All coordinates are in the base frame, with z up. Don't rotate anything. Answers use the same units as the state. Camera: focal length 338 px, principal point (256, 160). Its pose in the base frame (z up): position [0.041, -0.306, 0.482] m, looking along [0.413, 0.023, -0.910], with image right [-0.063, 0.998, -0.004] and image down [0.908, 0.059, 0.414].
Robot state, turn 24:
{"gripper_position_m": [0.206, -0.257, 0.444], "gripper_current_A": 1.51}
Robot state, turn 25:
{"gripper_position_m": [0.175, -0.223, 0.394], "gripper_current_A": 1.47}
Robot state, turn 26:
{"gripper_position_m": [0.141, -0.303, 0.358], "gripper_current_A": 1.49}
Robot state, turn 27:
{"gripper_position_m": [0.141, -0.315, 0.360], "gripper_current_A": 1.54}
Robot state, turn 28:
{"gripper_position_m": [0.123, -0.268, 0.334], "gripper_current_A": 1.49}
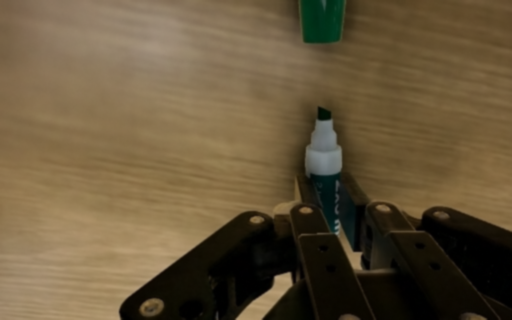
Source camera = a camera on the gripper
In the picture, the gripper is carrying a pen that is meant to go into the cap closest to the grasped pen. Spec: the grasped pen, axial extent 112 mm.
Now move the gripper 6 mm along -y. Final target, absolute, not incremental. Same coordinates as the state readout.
[0.123, -0.274, 0.334]
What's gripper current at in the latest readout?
1.49 A
